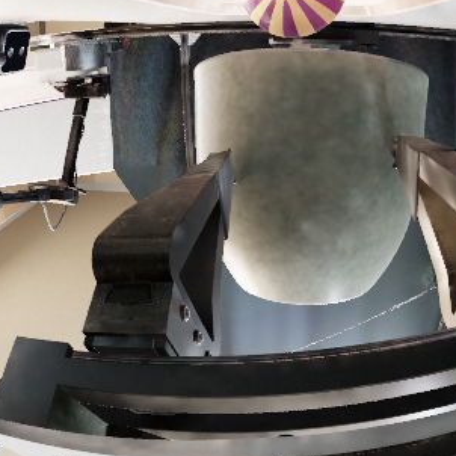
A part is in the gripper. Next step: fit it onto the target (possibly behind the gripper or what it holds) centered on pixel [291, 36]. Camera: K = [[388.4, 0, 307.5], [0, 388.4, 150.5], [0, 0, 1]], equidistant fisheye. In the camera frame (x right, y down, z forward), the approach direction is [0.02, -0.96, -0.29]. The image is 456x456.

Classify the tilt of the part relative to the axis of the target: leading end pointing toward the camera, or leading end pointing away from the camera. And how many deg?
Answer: Away, 16°
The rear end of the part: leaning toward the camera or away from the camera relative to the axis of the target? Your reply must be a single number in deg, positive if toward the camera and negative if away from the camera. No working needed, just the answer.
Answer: 16
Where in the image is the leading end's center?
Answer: (311, 76)
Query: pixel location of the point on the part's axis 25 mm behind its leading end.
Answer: (310, 122)
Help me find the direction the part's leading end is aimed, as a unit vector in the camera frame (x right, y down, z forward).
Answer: [0.03, -1.00, 0.00]
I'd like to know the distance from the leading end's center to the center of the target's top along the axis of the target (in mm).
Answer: 21.5 mm
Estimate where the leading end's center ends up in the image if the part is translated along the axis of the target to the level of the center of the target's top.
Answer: (312, 36)
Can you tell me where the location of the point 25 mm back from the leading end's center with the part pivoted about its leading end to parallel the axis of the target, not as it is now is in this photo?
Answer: (310, 121)
